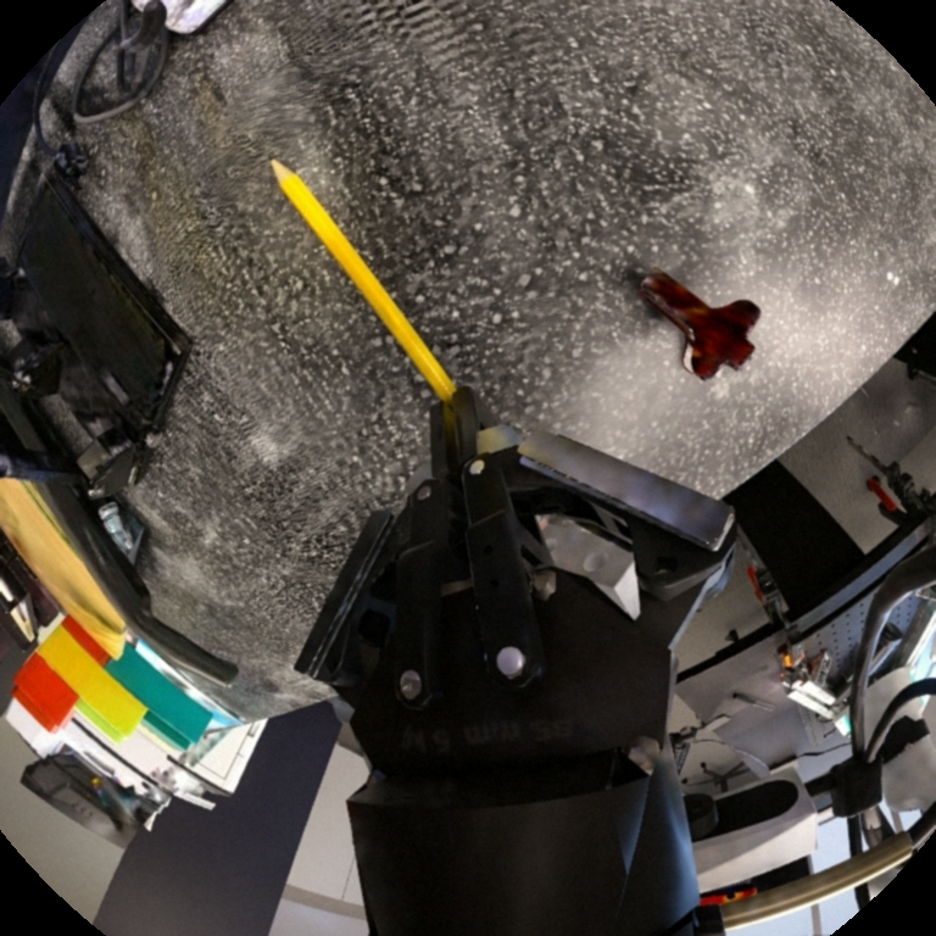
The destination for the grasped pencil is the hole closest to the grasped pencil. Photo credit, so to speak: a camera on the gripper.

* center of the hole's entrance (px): (546, 546)
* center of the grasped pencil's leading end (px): (542, 525)
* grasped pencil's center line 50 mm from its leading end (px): (487, 447)
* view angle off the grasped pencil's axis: 50°
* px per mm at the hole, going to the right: 2.0
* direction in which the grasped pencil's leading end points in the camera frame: [0.54, 0.70, 0.47]
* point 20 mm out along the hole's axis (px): (526, 518)
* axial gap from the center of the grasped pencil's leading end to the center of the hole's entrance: 0.014 m
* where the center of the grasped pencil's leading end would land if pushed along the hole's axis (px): (555, 544)
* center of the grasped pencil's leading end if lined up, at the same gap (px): (532, 527)
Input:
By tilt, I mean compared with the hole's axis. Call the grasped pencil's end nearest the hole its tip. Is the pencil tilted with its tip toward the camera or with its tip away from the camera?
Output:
It's tilted 9° with its tip away from the camera.
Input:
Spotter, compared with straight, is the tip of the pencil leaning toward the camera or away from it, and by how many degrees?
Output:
Away from the camera, 9°
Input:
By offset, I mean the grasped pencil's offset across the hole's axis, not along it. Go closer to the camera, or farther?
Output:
Farther.
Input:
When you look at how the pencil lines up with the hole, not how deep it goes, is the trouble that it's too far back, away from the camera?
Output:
No
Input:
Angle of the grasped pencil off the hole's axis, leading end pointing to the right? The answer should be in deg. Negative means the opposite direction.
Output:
0
